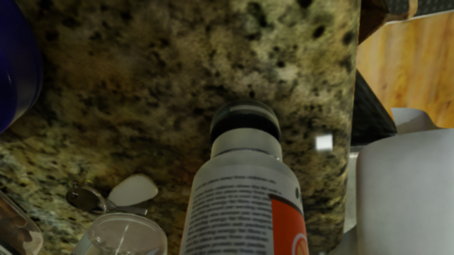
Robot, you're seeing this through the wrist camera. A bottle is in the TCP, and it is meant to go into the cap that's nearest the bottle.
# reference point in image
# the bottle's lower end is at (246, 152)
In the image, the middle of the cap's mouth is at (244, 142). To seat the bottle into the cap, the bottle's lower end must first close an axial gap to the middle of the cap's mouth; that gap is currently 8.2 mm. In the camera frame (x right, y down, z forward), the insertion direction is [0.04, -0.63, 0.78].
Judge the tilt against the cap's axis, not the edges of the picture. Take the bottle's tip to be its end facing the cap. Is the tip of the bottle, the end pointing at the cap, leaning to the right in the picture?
Yes

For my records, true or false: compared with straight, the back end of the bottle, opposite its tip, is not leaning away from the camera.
False

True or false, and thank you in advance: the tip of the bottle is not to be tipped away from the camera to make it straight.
False

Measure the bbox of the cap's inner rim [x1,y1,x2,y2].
[211, 115, 278, 165]

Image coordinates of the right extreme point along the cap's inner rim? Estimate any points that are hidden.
(278, 141)

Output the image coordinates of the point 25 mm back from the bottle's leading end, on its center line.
(245, 193)

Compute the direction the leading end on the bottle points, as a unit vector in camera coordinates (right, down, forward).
[0.07, -0.71, 0.70]

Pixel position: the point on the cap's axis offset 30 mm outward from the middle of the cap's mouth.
(245, 184)

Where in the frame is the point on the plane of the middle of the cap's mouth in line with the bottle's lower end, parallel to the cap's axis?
(246, 141)
